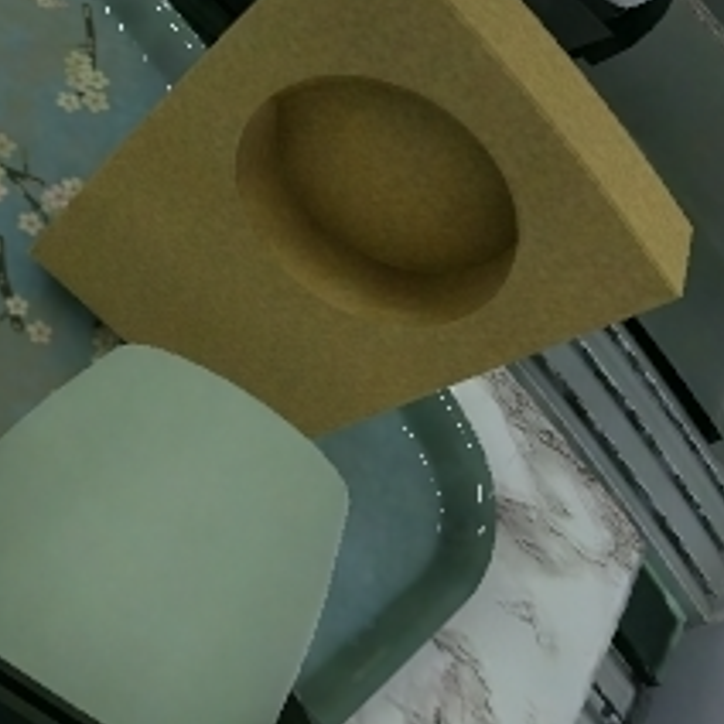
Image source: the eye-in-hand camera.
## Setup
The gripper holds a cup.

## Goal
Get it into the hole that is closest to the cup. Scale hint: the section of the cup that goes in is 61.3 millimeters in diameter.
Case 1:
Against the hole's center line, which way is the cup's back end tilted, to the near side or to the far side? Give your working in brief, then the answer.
If it were straight, the cup would be seen about 57° from end-on
It's seen about 76° from end-on
Its back end leans 76 - 57 = 19° to the far side, so its leading end points to the near side
Final answer: far side

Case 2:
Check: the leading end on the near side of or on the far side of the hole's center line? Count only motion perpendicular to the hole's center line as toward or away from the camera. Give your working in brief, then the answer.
Leading end at (231, 427), hole at (370, 210)
Gap along the axis ≈ 57.5 mm
Pushed straight in, it lands at (353, 239)
Its miss has a component of 34.2 px to the far side
Scale that way ≈ 3.48 px/mm
Offset = 34.2 / 3.48 = 9.8 mm
Final answer: far side

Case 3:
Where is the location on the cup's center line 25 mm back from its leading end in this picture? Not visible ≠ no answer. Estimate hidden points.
(152, 545)

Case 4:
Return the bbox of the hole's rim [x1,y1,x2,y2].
[235, 75, 517, 326]

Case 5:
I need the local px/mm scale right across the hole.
4.9

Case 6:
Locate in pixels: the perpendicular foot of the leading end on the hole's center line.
(247, 400)

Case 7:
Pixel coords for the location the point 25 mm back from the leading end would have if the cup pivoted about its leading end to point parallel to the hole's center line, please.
(160, 536)
